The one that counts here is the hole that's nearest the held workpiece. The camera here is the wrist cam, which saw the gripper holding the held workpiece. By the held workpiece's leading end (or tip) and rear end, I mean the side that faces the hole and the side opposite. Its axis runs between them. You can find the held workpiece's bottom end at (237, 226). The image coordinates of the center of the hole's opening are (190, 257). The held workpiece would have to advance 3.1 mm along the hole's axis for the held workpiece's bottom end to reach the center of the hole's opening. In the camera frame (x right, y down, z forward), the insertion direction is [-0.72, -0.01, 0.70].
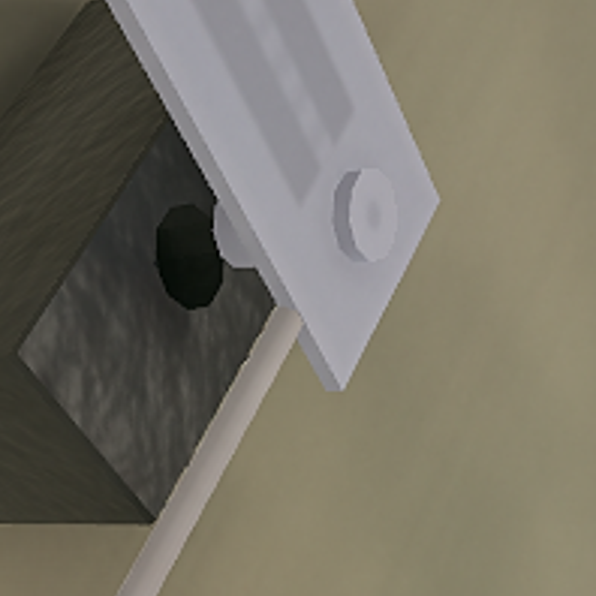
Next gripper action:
Swing the held workpiece's rear end 4.1° up in the image and 3.0° towards the camera, pivoting on its leading end. Shift the held workpiece 1.6 mm down in the image and 2.3 mm towards the camera. Then slide it straight in.
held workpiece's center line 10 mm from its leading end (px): (350, 216)
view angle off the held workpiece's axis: 54.3°
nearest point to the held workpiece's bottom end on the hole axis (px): (221, 251)
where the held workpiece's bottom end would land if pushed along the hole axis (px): (205, 232)
